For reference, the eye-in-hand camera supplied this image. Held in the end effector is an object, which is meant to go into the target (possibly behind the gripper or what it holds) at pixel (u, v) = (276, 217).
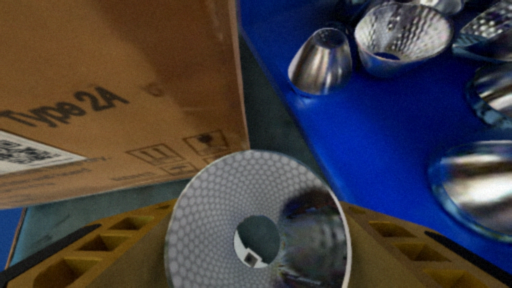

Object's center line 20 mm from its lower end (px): (257, 234)

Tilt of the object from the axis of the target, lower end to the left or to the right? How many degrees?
4 degrees left

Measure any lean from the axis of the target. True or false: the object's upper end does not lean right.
false

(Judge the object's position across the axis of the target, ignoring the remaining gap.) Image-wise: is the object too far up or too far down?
Too far down

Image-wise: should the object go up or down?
Up
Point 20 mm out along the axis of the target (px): (277, 215)
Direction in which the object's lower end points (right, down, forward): [0.00, 0.58, 0.82]

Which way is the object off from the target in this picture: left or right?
left

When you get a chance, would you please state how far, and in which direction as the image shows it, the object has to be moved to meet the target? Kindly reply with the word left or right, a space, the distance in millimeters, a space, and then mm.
right 14.2 mm
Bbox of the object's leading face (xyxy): [230, 212, 283, 272]
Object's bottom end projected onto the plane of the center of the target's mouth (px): (259, 237)

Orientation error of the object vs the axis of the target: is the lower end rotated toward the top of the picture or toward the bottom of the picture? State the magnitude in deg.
10 degrees down
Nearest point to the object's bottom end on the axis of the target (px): (278, 213)
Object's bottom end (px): (257, 239)
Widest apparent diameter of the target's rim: 94 px
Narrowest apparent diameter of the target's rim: 85 px
